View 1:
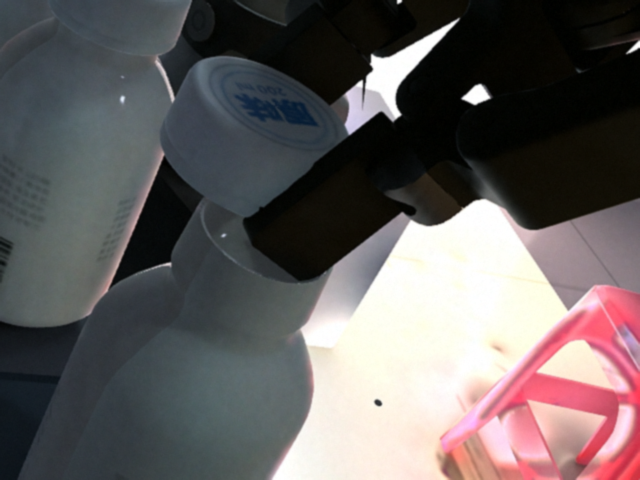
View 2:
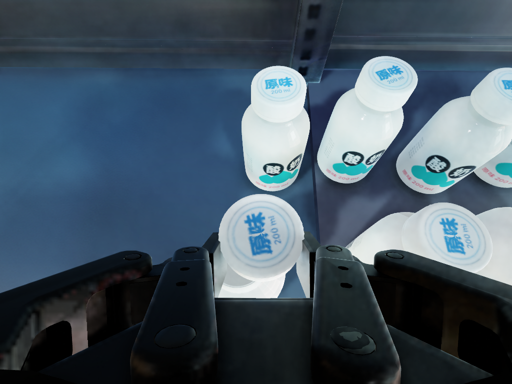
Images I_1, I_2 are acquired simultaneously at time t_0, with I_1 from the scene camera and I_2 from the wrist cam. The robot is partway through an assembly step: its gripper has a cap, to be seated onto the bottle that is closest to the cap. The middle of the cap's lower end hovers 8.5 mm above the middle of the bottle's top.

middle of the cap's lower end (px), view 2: [261, 240]
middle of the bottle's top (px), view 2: [237, 256]
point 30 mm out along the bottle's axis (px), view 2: [232, 243]
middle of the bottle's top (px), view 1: [267, 234]

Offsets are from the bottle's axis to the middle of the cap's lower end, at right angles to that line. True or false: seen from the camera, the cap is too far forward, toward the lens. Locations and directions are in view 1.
False

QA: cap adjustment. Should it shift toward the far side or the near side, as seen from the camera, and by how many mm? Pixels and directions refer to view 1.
Near side, 7.3 mm
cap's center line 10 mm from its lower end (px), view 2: [261, 236]
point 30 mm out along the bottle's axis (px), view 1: [324, 125]

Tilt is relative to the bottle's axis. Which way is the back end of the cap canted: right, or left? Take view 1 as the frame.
It's canted right.

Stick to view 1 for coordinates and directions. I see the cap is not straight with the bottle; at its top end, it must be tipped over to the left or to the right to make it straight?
It must be tipped to the left.
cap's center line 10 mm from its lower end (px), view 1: [261, 131]
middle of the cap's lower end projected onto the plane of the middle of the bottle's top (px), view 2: [261, 244]

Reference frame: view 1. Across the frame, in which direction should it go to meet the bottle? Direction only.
right

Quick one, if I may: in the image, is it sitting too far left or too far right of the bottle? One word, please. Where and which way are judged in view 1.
left
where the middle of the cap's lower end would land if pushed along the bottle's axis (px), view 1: [227, 195]
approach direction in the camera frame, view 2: [0.01, 0.40, 0.92]
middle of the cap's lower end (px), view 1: [242, 166]
